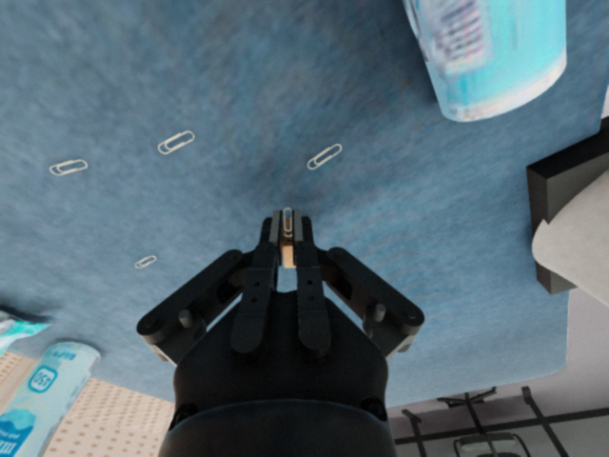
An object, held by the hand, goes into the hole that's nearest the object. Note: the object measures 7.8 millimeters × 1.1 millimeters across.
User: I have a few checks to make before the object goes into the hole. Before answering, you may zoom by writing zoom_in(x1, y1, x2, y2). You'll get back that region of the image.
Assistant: zoom_in(240, 180, 340, 280)
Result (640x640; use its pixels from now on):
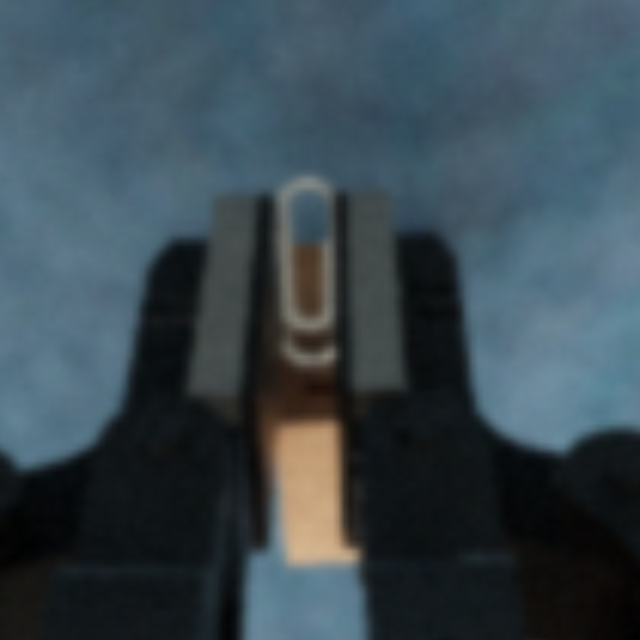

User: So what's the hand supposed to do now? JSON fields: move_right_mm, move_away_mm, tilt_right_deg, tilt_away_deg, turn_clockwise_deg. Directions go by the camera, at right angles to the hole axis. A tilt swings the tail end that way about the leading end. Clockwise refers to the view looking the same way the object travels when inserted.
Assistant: {"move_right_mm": 3.0, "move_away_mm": -4.6, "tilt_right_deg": -1, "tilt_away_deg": 2, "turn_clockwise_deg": 1}

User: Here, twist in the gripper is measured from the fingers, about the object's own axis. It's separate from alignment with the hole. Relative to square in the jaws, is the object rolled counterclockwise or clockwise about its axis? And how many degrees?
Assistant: Unclear from this view: somewhere between 20° clockwise and 14° counterclockwise. I'd look again from closer, or from another side.
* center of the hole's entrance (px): x=339, y=388
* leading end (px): x=313, y=363
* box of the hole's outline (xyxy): [302, 380, 374, 395]
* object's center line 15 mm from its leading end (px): x=308, y=272
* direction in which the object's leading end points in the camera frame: [0.00, 0.75, 0.66]
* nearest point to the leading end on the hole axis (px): x=339, y=386
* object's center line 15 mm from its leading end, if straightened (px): x=306, y=269
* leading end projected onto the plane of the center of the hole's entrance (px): x=313, y=364
